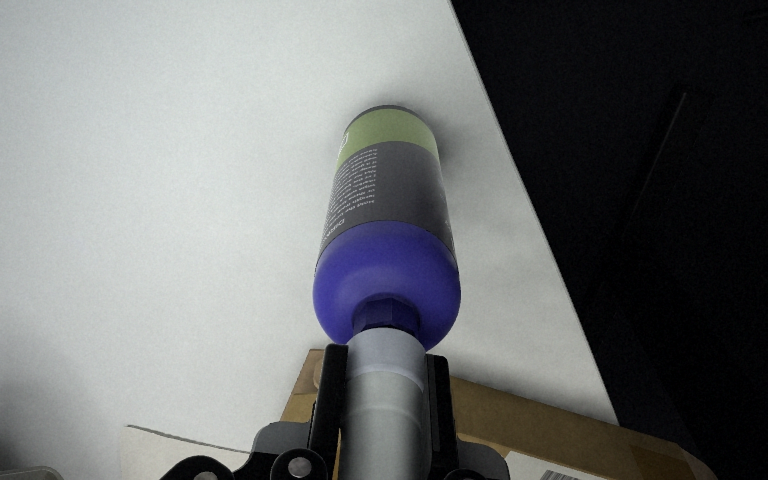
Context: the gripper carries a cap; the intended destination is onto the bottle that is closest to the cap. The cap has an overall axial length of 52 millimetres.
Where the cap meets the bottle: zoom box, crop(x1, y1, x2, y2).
crop(310, 230, 560, 480)
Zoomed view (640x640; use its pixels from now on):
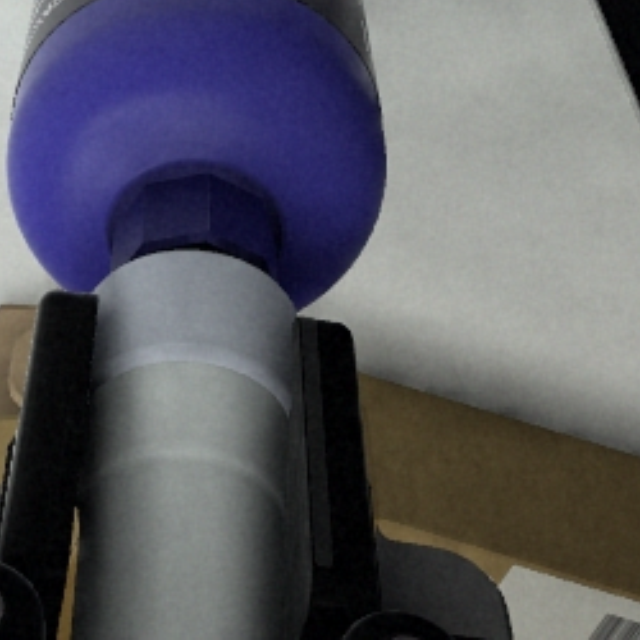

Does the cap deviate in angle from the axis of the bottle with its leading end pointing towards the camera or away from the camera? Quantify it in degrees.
towards, 5 degrees

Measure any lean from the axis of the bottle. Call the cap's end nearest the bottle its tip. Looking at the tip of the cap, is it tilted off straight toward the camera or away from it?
Toward

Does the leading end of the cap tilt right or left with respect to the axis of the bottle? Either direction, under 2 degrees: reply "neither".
neither

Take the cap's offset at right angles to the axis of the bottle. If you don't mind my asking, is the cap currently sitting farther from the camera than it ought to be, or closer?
farther

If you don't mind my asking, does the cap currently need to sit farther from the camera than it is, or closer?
closer
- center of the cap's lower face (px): x=190, y=324
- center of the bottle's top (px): x=194, y=298
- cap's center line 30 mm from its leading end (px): x=179, y=552
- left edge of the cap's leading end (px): x=83, y=320
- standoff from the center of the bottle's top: 1.2 mm
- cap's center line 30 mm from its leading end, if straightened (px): x=187, y=534
